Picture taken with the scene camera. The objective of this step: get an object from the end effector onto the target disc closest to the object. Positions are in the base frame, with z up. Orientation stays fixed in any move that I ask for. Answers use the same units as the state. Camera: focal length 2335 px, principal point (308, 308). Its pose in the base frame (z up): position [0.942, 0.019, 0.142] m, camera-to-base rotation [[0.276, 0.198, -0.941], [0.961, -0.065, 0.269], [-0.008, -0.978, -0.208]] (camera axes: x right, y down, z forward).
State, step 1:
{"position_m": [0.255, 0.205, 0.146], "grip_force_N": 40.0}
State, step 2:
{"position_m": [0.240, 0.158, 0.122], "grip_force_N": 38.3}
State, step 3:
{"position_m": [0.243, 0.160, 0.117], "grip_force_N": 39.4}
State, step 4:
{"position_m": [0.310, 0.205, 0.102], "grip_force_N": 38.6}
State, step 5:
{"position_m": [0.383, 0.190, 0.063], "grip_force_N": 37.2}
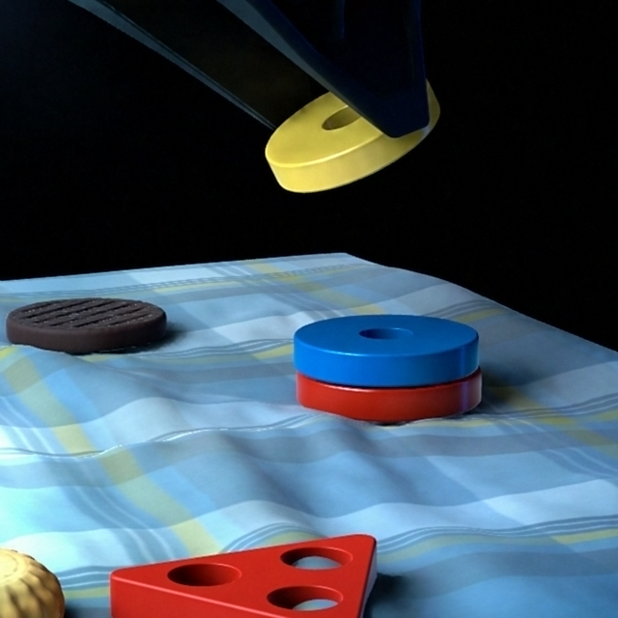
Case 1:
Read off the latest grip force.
37.2 N

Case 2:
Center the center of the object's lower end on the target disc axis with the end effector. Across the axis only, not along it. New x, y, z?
[0.415, 0.187, 0.063]

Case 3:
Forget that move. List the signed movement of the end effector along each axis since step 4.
[0.073, -0.015, -0.039]
